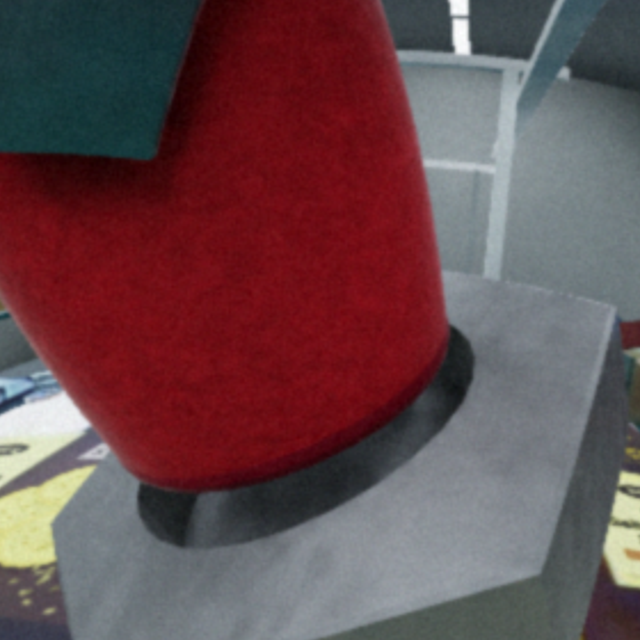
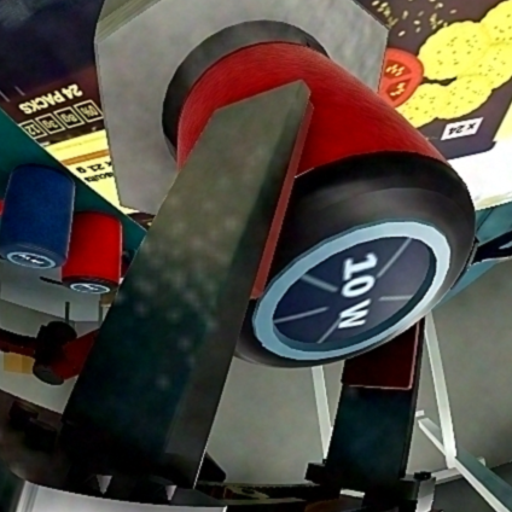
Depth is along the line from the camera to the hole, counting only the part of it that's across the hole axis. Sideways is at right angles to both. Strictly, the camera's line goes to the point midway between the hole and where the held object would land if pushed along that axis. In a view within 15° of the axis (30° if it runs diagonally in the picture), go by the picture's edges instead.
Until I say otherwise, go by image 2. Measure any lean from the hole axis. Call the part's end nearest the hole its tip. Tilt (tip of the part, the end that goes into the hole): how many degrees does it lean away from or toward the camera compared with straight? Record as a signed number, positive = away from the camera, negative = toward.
5°

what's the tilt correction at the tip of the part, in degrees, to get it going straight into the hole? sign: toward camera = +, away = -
+5°

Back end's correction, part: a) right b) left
a

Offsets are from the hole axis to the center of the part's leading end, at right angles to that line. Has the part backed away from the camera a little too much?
Yes

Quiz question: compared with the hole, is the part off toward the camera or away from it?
Away from it

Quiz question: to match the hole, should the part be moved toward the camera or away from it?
Toward it
